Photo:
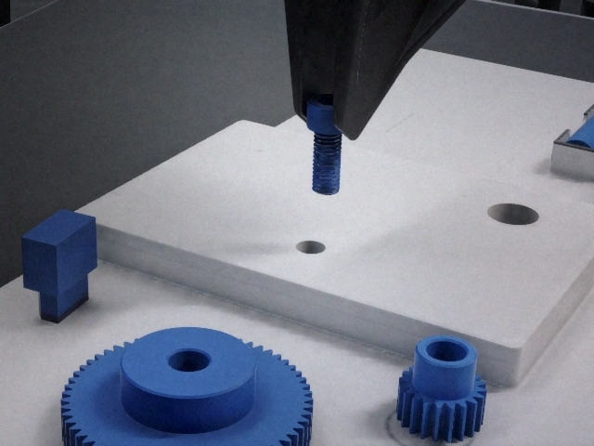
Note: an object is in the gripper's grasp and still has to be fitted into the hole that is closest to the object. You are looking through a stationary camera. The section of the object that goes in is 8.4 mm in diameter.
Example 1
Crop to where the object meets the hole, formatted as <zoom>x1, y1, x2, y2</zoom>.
<zoom>210, 90, 430, 310</zoom>
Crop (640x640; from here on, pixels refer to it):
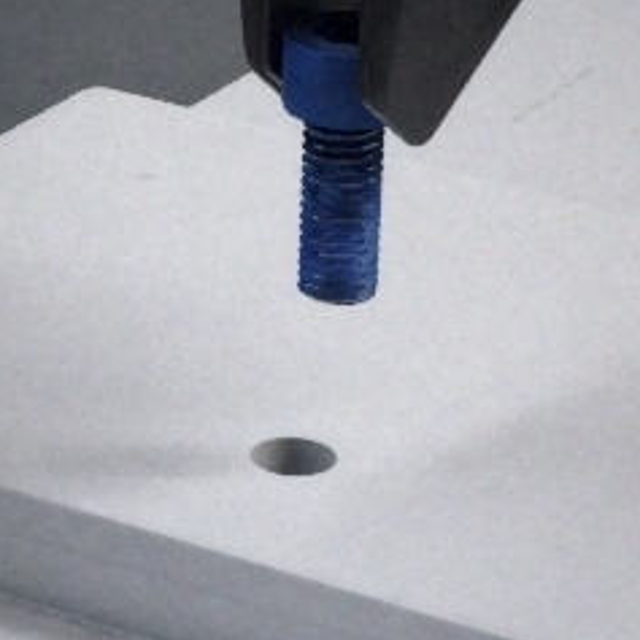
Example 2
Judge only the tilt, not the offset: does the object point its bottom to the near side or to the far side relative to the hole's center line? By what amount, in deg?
Far side, 1°
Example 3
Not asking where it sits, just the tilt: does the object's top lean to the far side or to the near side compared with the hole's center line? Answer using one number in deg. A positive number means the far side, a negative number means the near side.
-1
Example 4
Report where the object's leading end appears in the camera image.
[337, 290]
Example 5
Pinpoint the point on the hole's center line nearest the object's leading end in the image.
[302, 287]
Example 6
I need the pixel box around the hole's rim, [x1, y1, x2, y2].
[250, 437, 336, 474]
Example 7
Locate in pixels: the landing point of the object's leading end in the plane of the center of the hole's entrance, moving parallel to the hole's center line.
[327, 458]
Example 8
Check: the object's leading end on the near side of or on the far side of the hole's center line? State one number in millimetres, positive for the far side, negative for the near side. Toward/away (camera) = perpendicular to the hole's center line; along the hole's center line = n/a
0
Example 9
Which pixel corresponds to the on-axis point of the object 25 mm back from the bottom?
[349, 62]
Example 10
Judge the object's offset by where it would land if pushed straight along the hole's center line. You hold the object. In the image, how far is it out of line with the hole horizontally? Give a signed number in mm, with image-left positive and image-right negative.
-4 mm
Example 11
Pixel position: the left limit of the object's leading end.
[296, 287]
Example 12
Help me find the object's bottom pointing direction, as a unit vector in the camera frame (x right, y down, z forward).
[-0.04, 0.90, 0.44]
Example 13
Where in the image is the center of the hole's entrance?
[293, 455]
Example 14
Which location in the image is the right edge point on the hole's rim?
[336, 458]
